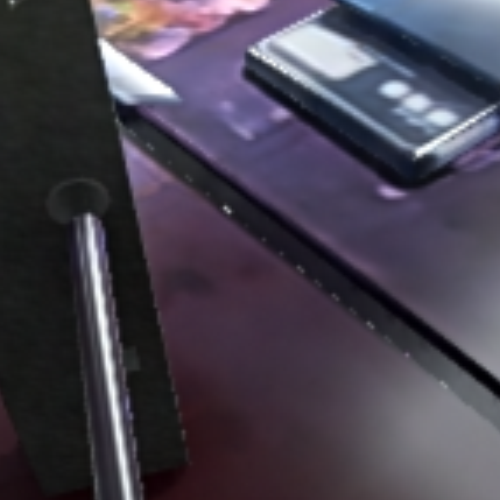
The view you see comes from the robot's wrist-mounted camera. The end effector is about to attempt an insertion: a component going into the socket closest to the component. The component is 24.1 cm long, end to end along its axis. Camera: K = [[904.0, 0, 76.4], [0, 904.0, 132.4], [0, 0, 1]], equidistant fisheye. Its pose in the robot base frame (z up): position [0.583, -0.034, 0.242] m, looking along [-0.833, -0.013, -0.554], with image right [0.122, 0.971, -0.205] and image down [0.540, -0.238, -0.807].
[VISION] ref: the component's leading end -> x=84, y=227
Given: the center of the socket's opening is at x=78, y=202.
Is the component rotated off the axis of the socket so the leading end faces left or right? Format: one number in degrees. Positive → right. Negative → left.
1
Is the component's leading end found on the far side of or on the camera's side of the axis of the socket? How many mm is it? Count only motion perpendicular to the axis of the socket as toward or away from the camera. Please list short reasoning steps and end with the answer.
Leading end at x=84, y=227, socket at x=78, y=202
Gap along the axis ≈ 6.7 mm
Pushed straight in, it lands at x=80, y=209
Its miss has a component of 6.9 px away from the camera
Scale that way ≈ 3.39 px/mm
Offset = 6.9 / 3.39 = 2.0 mm
Answer: far side, 2.0 mm
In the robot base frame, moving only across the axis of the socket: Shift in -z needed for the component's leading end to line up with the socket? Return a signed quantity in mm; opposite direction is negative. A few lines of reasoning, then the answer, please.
Move right ≈ -0.2 mm, along [0.00, 1.00, -0.05]
Move away from the camera ≈ -2.0 mm, along [0.00, -0.05, -1.00]
z: -0.2 × -0.05 + -2.0 × -1.0 = 2.0 mm
Answer: -2.0
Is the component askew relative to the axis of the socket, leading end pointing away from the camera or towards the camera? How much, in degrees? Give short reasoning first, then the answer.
Leading end at x=84, y=227
50 mm back along its center line: x=115, y=406
If it were straight, that would be at x=118, y=394
The difference has a component of 11.3 px away from the camera
At about 3.35 px/mm, that's 11.3 / 3.35 = 3.4 mm
Its tail end leans asin(3.4 / 50) = 4° that way, so its leading end points towards the camera
Answer: towards, 4 deg
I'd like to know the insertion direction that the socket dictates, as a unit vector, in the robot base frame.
[-1.00, 0.00, 0.00]
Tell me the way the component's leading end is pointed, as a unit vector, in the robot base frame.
[-1.00, 0.02, 0.07]
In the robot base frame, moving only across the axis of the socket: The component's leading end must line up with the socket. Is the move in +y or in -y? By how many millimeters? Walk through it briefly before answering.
Move right ≈ -0.2 mm, along [0.00, 1.00, -0.05]
Move away from the camera ≈ -2.0 mm, along [0.00, -0.05, -1.00]
y: -0.2 × 1.0 + -2.0 × -0.05 = -0.1 mm
Answer: -y, 0.1 mm
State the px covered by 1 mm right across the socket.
4.3
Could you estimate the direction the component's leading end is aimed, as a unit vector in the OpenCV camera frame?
[-0.11, -0.60, 0.79]
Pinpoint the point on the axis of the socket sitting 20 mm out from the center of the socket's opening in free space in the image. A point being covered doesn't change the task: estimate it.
x=89, y=258
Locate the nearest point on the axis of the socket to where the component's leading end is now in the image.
x=82, y=220
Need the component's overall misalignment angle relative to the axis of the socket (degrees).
4 deg
